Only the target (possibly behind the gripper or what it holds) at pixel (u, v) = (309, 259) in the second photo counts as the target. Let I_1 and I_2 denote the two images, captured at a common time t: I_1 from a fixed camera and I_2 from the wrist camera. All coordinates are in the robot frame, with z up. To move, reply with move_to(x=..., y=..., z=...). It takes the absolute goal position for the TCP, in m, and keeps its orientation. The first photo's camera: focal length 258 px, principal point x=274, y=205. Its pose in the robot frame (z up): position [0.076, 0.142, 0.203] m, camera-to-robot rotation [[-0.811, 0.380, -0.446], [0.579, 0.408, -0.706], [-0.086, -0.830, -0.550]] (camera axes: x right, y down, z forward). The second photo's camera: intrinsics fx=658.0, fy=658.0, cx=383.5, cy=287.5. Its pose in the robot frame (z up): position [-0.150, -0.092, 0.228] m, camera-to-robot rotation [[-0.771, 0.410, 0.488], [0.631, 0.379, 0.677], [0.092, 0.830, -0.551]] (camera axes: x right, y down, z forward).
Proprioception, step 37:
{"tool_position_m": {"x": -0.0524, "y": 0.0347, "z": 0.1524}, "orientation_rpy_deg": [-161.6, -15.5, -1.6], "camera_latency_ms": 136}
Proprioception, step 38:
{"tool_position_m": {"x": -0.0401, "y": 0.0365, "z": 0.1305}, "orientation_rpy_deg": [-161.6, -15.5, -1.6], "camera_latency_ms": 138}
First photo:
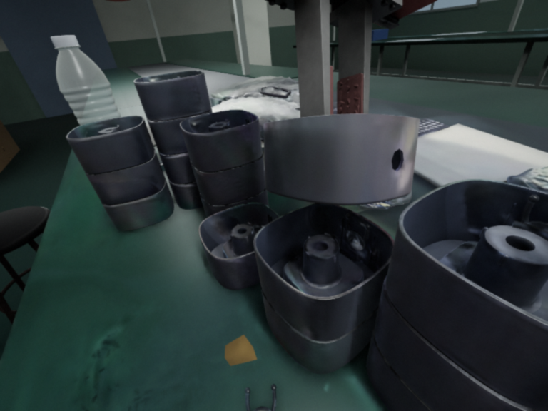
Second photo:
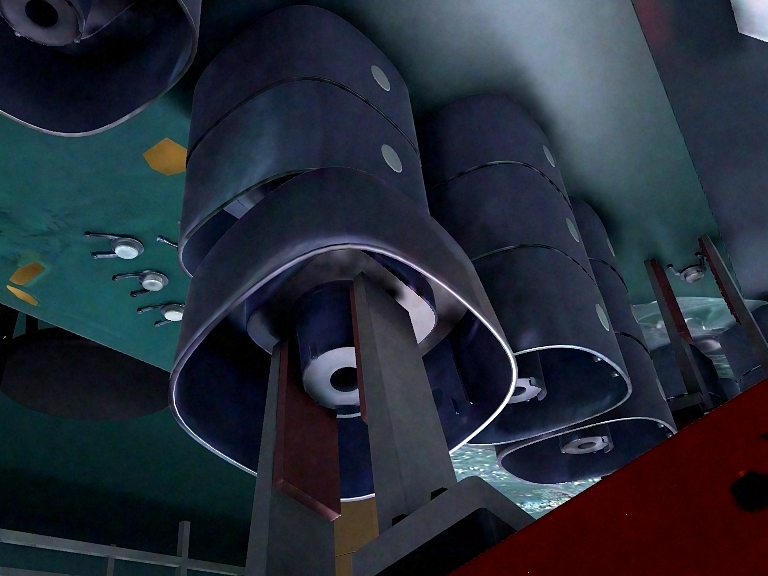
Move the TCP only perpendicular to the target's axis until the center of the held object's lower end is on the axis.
move_to(x=-0.0223, y=0.0436, z=0.1305)

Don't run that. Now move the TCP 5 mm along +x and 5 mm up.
move_to(x=-0.0351, y=0.0365, z=0.1355)

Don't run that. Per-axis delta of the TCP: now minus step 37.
{"x": 0.0123, "y": 0.0018, "z": -0.0219}
